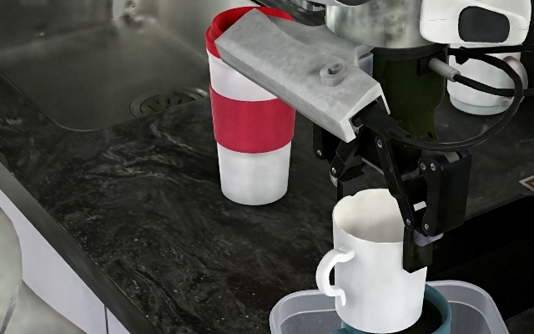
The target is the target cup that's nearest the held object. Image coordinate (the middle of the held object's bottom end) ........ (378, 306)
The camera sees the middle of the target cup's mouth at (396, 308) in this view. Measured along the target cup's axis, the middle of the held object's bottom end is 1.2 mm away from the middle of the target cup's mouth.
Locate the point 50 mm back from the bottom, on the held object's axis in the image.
(381, 252)
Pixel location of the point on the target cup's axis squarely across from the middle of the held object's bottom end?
(396, 306)
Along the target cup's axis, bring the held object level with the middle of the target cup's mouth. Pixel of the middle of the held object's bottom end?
(378, 307)
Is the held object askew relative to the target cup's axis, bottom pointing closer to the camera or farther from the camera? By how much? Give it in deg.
farther, 1°
